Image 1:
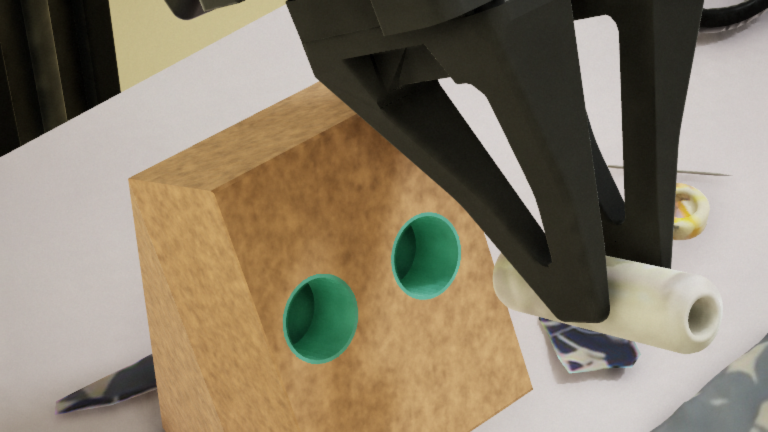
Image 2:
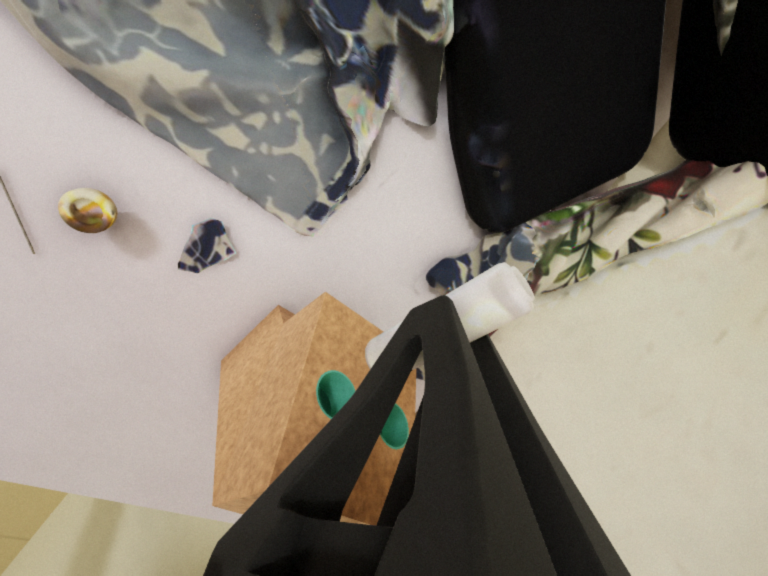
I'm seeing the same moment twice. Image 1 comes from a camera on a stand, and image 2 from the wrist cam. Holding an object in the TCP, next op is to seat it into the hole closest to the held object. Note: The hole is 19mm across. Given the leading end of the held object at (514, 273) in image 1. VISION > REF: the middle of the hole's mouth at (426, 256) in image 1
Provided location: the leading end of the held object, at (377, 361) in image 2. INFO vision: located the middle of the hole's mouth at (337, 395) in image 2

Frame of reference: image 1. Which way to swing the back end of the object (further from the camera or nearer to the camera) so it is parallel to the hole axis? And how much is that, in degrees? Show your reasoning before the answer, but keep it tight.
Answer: Leading end at (514, 273)
50 mm back along its center line: (673, 310)
If it were straight, that would be at (672, 301)
The difference has a component of 2.2 px further from the camera
At about 3.45 px/mm, that's 2.2 / 3.45 = 0.6 mm
Its back end leans asin(0.6 / 50) = 1° that way, so its leading end points nearer to the camera
Answer: Nearer, 1°
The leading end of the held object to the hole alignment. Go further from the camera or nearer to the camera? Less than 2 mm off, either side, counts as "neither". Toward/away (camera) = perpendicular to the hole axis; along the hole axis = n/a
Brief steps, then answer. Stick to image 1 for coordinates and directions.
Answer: Image 1: leading end at (514, 273), hole at (426, 256)
Image 2: leading end at (377, 361), hole at (337, 395)
Let g be the gap along the axis, d the offset away from image 1's camera, and s the offset downward in image 1
s ≈ 0.4 mm
In image 1 it looks 20.1 mm out along the axis: 0.62 g + 0.79 d = 20.1
In image 2 it looks 17.5 mm out along the axis: 0.67 g - 0.17 d + 0.72 s = 17.5
Solving: g = 26.8 mm, d = 4.4 mm
Answer: Nearer
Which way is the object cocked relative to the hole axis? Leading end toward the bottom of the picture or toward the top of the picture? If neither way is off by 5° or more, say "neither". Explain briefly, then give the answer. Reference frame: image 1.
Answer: Leading end at (514, 273)
50 mm back along its center line: (673, 310)
If it were straight, that would be at (672, 301)
The difference has a component of 9.1 px toward the bottom of the picture
At about 4.91 px/mm, that's 9.1 / 4.91 = 1.9 mm
Its back end leans asin(1.9 / 50) = 2° that way, so its leading end points toward the top of the picture
Answer: neither
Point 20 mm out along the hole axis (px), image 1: (480, 265)
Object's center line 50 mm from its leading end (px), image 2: (497, 296)
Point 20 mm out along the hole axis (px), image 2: (370, 379)
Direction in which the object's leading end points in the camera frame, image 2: [-0.71, 0.49, 0.51]
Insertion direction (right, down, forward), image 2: [-0.70, 0.47, 0.54]
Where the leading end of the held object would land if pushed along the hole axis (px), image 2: (332, 385)
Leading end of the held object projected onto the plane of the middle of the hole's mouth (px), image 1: (441, 260)
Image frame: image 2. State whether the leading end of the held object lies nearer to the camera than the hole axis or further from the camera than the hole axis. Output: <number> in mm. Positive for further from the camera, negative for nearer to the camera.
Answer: -0.5
